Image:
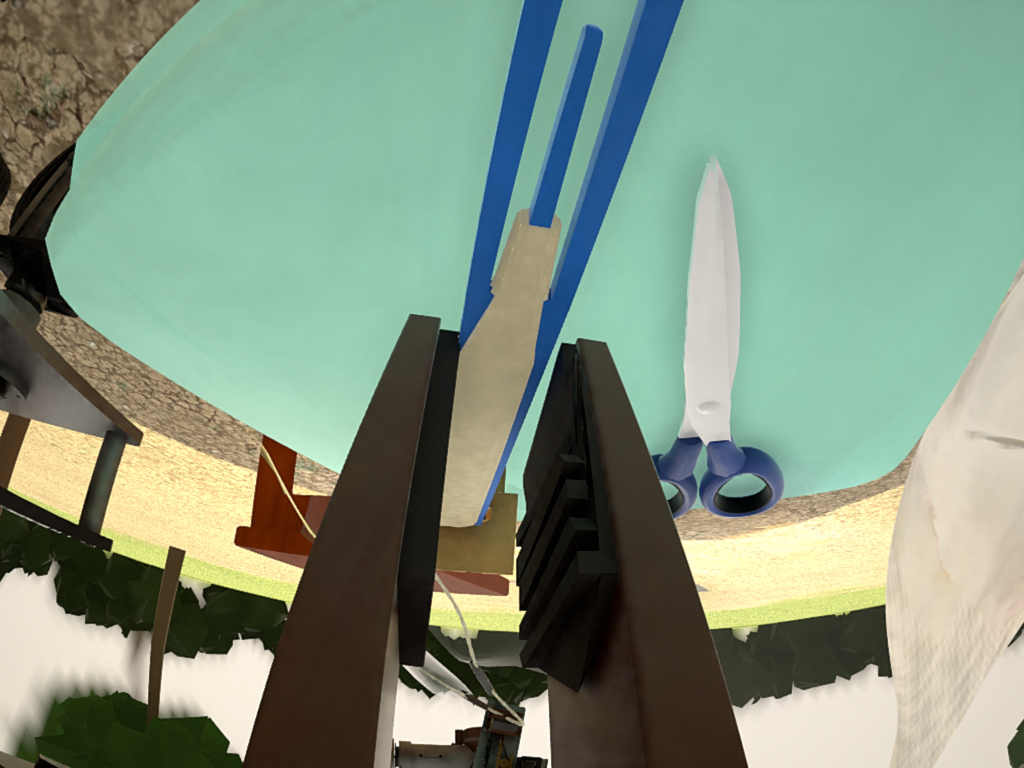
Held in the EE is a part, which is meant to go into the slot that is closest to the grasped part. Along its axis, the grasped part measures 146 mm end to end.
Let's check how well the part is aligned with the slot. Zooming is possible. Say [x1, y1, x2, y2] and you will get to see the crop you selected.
[320, 430, 520, 630]
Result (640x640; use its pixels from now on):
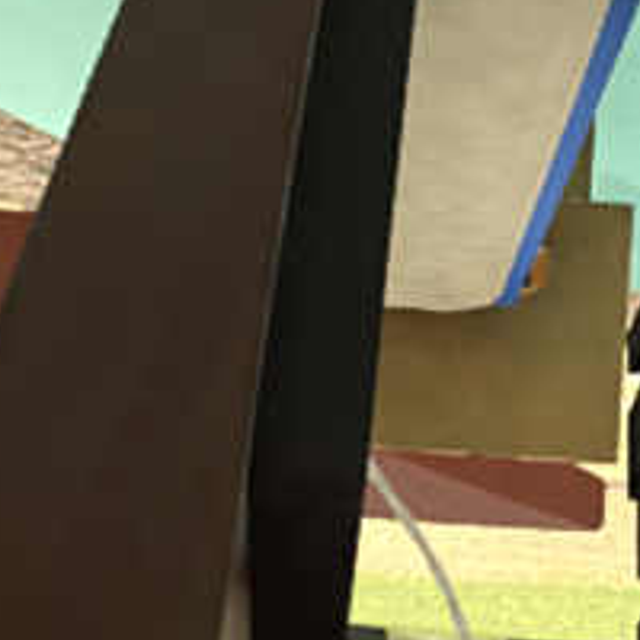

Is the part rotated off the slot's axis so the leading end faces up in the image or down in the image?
down

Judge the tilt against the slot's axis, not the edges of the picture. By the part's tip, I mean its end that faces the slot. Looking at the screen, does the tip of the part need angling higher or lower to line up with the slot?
Higher

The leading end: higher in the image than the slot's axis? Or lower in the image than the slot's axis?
lower

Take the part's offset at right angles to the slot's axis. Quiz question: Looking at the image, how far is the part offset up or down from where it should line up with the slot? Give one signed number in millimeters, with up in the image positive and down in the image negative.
-2.5 mm

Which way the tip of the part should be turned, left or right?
It should be turned to the right.

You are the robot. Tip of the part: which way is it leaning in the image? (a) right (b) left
b

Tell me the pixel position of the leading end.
[434, 291]

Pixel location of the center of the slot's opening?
[462, 262]

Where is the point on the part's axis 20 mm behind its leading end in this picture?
[456, 207]

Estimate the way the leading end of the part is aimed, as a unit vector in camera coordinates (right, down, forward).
[-0.18, 0.55, 0.82]

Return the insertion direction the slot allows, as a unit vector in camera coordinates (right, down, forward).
[-0.12, 0.28, 0.95]

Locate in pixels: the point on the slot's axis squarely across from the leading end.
[463, 261]

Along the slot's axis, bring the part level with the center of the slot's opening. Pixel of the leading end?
[434, 291]

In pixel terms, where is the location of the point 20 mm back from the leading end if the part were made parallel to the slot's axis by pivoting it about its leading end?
[437, 291]

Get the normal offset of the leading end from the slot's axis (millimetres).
3.4
